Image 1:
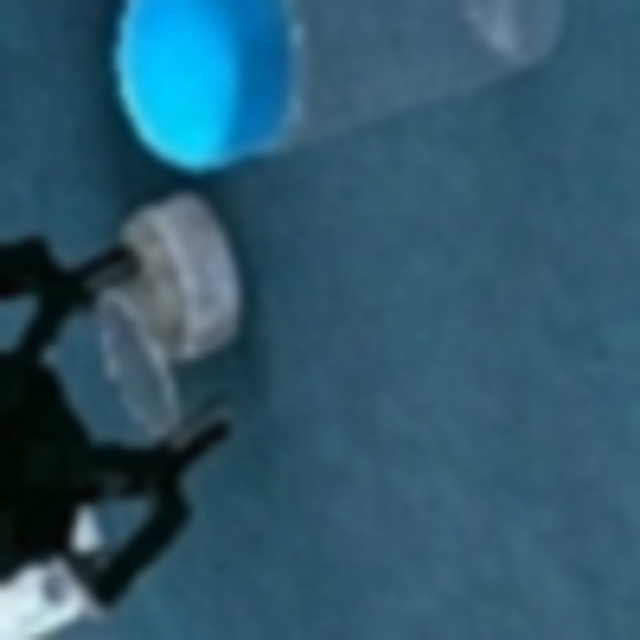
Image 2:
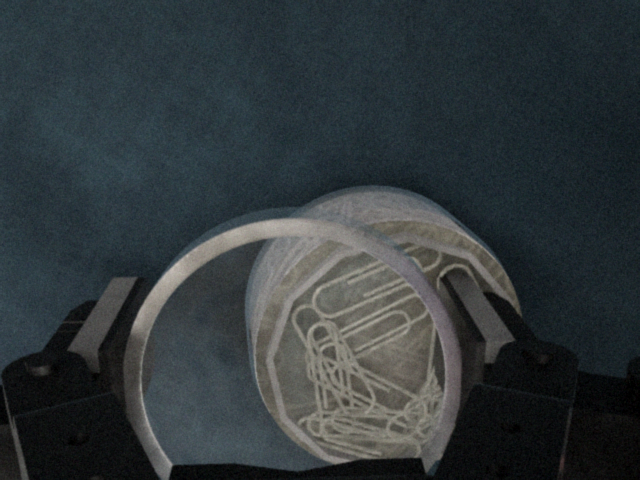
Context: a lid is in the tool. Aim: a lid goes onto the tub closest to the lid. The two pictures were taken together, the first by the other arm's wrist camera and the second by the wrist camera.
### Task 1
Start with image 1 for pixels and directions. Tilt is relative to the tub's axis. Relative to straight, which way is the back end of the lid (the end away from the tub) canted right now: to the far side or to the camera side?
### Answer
Far side

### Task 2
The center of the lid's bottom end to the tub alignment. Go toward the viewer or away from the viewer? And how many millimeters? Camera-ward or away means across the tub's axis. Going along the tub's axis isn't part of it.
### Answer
1.5 mm away

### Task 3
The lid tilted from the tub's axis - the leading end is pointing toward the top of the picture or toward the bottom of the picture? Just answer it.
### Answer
Up

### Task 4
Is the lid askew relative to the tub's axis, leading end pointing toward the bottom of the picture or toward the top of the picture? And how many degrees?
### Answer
5.9° up
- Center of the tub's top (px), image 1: (147, 292)
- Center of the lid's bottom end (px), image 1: (156, 353)
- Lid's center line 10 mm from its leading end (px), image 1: (138, 365)
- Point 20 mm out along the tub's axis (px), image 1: (110, 309)
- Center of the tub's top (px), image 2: (396, 360)
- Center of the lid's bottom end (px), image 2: (294, 360)
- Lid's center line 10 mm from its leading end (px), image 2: (294, 381)
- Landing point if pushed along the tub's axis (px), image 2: (291, 346)
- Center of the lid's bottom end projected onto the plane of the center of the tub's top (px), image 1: (167, 348)

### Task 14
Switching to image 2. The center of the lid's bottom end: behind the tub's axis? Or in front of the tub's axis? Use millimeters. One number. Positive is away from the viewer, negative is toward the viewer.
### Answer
-11.7

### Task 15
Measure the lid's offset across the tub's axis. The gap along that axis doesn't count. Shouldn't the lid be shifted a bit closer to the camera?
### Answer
No

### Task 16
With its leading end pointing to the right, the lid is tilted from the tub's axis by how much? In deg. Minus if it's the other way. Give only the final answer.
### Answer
+3.5

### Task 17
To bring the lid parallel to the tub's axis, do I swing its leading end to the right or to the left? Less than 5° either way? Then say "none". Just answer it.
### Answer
none

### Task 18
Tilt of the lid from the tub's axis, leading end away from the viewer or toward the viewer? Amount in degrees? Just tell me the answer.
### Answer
5.4° away

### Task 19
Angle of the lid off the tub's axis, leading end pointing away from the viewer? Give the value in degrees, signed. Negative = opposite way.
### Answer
+5.4
